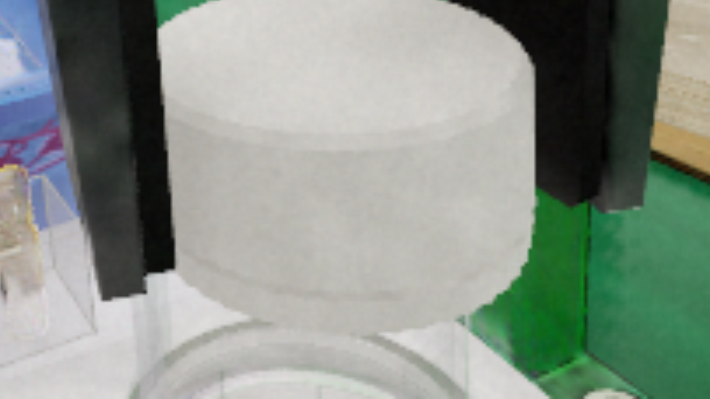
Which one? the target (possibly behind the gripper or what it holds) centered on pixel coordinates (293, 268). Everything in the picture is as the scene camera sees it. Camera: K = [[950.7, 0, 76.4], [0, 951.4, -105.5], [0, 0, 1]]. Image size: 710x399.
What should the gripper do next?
Shift the gripped item 3.8 mm left and 6.4 mm toward the camera. Then guide it straight on.
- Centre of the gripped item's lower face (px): (329, 210)
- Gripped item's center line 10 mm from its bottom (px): (325, 123)
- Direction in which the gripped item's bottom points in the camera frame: [0.10, 0.97, 0.23]
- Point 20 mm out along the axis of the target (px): (284, 85)
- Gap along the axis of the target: 2.6 mm
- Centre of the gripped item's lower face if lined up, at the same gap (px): (292, 246)
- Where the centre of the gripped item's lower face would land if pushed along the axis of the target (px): (330, 232)
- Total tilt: 1°
